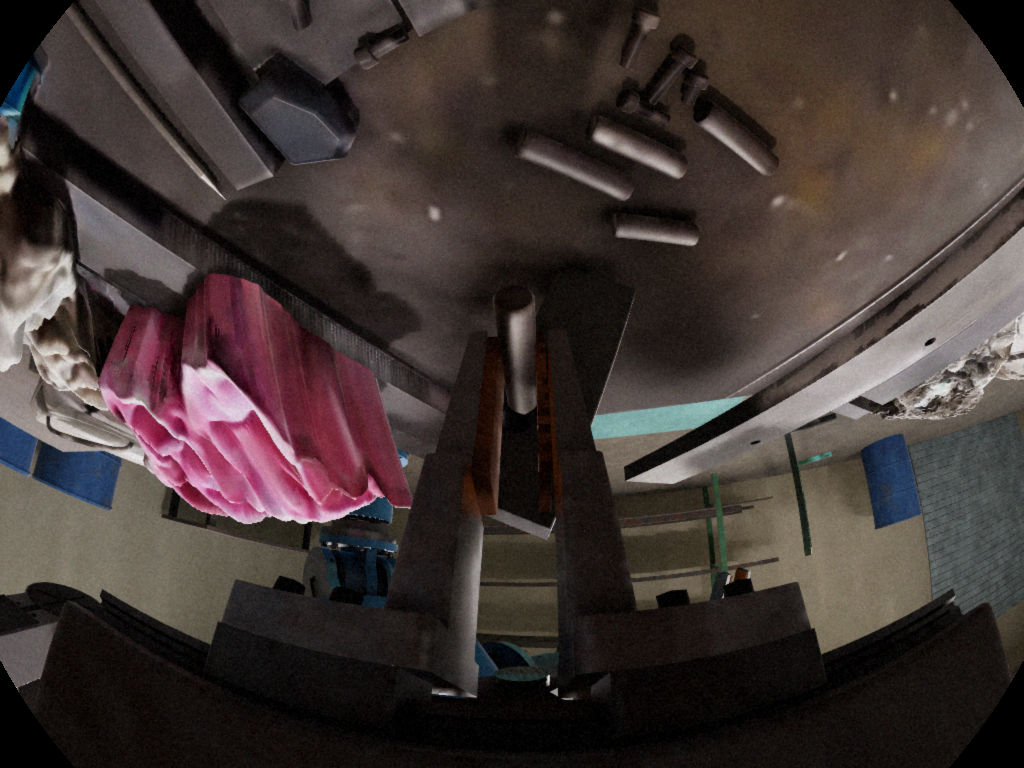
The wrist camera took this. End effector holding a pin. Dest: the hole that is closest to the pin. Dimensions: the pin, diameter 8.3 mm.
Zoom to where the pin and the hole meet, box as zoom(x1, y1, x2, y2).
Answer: zoom(470, 350, 580, 460)
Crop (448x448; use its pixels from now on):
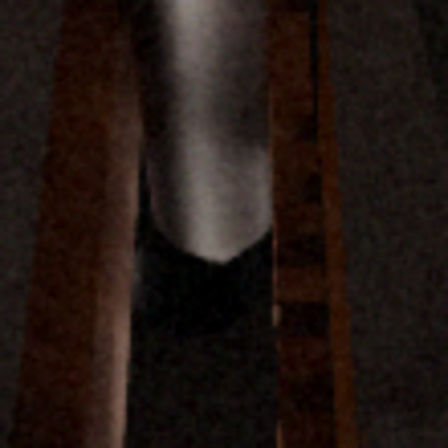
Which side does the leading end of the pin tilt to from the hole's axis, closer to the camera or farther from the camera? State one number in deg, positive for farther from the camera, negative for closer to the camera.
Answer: -7
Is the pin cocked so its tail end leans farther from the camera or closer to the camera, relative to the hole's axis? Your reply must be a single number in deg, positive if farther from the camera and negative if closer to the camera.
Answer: 7
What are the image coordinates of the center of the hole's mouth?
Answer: [194, 276]
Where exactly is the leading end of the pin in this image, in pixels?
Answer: [218, 248]
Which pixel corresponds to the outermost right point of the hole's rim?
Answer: [258, 271]
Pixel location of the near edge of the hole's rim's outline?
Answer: [198, 336]
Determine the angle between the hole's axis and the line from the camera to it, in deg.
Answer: 23°
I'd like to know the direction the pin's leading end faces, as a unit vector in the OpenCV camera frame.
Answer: [0.07, 0.57, 0.82]
